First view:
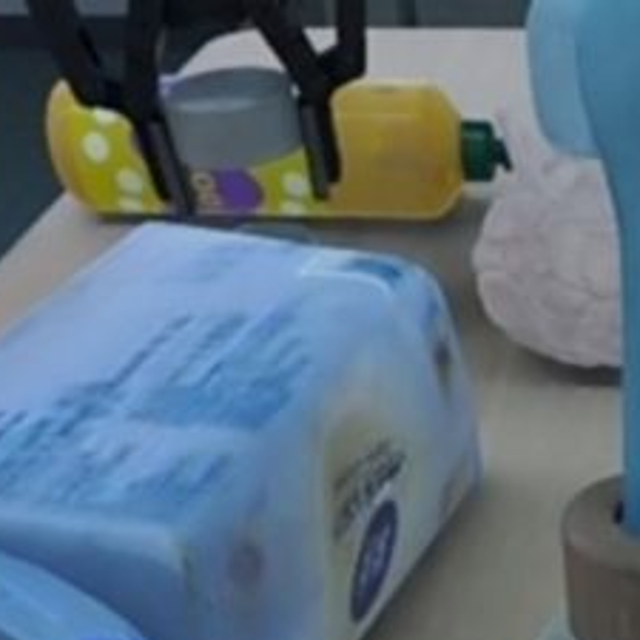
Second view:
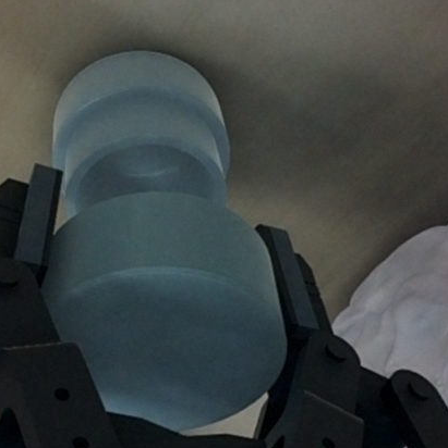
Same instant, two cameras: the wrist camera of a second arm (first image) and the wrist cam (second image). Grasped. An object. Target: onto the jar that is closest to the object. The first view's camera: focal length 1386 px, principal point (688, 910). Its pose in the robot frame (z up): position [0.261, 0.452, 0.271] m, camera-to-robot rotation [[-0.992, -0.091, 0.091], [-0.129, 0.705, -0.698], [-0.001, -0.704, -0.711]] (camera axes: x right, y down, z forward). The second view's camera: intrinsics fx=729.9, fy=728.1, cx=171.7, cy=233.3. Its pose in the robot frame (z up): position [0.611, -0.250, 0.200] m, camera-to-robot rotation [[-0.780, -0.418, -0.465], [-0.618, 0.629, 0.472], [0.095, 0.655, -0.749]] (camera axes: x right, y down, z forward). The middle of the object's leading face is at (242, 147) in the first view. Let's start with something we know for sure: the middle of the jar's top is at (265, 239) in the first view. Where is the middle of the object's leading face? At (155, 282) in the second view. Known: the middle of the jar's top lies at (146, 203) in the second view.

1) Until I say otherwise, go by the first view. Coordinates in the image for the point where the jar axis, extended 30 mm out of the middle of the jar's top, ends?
(249, 165)
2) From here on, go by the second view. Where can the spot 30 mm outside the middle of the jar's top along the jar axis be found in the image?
(155, 280)
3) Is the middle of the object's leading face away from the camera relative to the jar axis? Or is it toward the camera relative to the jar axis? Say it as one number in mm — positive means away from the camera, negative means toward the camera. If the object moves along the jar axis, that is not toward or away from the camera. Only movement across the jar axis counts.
-5.3
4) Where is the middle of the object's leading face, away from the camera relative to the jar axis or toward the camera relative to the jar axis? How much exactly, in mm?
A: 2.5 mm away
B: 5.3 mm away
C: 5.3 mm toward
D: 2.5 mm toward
C
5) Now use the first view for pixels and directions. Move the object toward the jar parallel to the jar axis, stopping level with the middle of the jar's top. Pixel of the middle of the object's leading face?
(260, 235)
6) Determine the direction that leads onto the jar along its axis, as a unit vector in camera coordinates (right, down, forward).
[0.00, 0.70, 0.71]
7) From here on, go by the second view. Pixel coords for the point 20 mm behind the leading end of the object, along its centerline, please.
(157, 350)
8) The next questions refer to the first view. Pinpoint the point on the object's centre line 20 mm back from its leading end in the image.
(228, 94)
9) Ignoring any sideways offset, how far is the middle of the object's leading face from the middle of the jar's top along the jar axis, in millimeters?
35.8 mm
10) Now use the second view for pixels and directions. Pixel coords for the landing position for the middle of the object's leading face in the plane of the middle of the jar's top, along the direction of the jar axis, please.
(145, 187)
